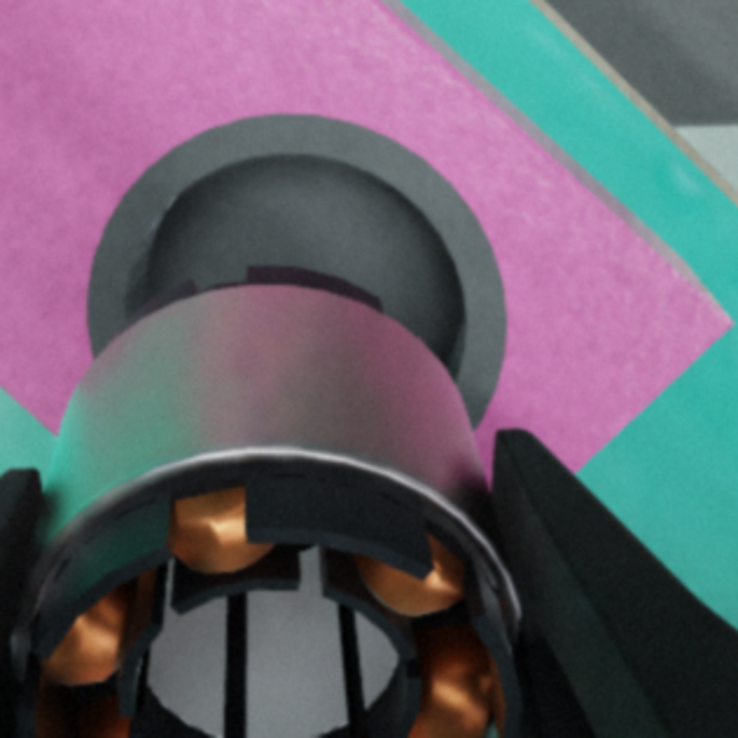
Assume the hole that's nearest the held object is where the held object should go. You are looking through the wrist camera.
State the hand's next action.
Swing the held object's back end 11 deg left and 10 deg to the near side, pivoting on its leading end. Then push it straight in.
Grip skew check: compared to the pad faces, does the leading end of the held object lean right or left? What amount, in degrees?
1 deg left
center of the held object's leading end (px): (265, 424)
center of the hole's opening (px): (292, 322)
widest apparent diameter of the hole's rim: 344 px
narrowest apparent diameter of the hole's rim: 325 px
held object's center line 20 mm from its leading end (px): (267, 548)
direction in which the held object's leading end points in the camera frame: [-0.02, -0.38, 0.93]
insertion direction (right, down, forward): [0.12, -0.17, 0.98]
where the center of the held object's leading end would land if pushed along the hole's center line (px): (297, 326)
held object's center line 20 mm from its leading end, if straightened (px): (237, 508)
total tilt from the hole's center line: 15 deg
